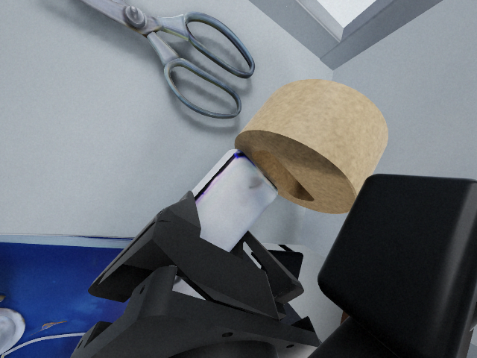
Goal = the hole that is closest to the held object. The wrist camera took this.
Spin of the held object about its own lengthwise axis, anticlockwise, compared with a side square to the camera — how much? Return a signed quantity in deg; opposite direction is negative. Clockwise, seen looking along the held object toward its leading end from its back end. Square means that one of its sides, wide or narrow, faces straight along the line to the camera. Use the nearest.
-23
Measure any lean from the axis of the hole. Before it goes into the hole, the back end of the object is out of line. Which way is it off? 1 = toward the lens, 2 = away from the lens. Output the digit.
2
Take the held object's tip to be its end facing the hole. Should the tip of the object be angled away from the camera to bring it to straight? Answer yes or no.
yes
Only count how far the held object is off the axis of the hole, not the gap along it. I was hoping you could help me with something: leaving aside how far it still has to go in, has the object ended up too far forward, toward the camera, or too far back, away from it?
back
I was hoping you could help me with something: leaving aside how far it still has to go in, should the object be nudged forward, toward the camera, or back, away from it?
forward
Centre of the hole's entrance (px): (282, 177)
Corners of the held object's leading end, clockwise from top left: (234, 148), (240, 148), (280, 189), (270, 185)
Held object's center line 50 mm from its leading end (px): (227, 203)
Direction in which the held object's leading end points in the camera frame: [0.66, -0.75, 0.08]
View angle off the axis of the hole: 68°
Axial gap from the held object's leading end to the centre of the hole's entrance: 0.002 m
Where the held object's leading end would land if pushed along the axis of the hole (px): (258, 167)
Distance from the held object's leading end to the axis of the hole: 0.029 m
